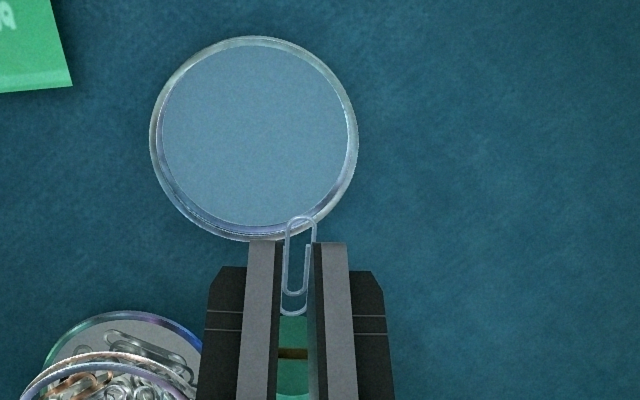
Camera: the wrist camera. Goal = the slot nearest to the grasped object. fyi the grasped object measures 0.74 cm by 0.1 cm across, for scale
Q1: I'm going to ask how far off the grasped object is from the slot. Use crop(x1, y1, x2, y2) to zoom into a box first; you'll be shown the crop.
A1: crop(130, 160, 370, 400)
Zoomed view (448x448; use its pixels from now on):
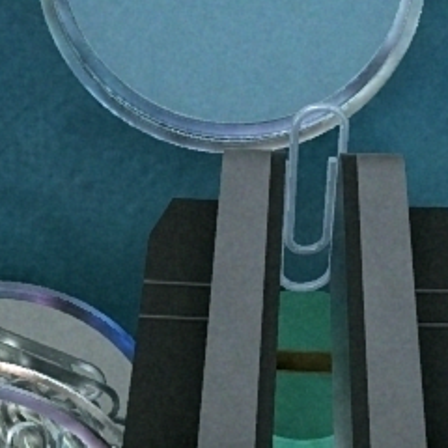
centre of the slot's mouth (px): [302, 361]
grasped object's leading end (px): [304, 290]
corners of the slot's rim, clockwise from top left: [269, 351], [336, 354], [336, 372], [268, 369]
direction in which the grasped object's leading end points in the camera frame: [-0.07, 0.80, 0.60]
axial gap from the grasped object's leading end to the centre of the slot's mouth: 27.6 mm
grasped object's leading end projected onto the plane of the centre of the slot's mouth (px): [295, 396]
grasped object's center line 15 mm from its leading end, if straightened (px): [310, 220]
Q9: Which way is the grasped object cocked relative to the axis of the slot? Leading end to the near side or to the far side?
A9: near side
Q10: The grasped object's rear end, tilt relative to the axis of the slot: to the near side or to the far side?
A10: far side
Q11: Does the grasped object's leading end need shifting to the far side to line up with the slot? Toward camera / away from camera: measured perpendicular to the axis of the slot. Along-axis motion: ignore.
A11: yes
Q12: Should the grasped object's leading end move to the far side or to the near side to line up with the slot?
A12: far side
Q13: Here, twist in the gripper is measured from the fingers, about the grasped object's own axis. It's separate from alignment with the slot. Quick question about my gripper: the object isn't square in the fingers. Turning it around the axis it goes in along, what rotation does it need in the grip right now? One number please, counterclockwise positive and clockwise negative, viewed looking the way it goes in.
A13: -9°
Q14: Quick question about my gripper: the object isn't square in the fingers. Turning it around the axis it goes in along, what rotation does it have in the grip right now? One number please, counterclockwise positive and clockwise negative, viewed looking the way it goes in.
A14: 9°
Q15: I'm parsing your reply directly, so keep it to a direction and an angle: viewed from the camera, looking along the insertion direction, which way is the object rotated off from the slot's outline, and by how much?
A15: counterclockwise 10°
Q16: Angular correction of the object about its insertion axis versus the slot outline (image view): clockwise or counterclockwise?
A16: clockwise
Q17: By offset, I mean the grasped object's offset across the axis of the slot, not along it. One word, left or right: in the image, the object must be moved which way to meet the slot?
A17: right
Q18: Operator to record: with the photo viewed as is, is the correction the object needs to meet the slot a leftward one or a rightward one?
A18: Rightward
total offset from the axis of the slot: 5.3 mm
